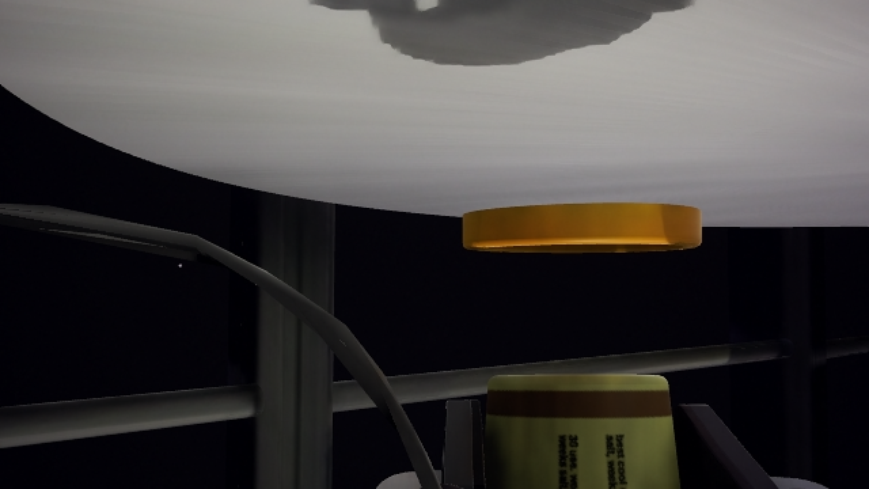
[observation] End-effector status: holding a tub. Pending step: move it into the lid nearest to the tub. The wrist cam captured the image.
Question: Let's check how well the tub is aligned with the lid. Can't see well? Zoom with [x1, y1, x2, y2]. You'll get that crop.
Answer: [330, 69, 750, 489]
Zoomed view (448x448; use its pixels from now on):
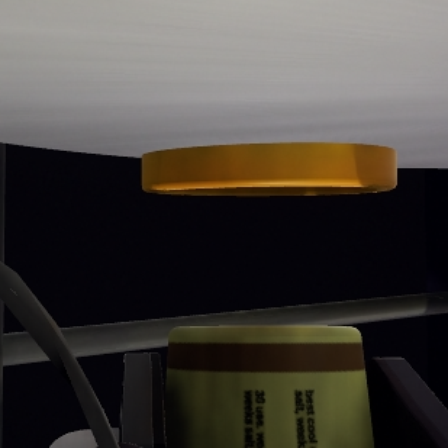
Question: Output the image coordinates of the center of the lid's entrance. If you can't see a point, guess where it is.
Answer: (265, 190)
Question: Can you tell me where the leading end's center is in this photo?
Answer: (262, 326)
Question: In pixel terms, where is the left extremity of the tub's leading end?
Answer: (169, 326)
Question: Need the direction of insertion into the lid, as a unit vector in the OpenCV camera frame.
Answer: [0.00, -1.00, 0.05]
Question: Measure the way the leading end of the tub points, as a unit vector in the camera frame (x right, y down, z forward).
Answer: [0.00, -0.98, 0.18]
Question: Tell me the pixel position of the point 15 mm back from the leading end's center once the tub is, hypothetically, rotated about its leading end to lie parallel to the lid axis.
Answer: (262, 402)
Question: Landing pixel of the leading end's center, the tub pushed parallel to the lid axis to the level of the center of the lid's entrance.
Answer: (261, 190)
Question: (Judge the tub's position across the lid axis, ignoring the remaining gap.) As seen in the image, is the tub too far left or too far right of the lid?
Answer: Too far left
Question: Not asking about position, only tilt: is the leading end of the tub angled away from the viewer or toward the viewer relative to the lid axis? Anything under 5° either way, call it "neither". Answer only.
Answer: away
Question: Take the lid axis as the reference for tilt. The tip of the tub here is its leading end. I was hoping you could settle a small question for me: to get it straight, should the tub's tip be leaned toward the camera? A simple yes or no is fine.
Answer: Yes
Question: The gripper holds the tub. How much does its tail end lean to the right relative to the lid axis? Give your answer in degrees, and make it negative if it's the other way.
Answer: 2
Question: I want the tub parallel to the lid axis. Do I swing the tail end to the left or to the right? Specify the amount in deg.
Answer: 2° left
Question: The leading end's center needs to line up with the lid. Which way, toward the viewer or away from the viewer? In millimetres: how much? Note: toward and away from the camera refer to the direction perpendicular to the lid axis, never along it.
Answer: Unclear from this view: probably between 9.0 mm toward and 19.0 mm away. A closer look or another angle would help.
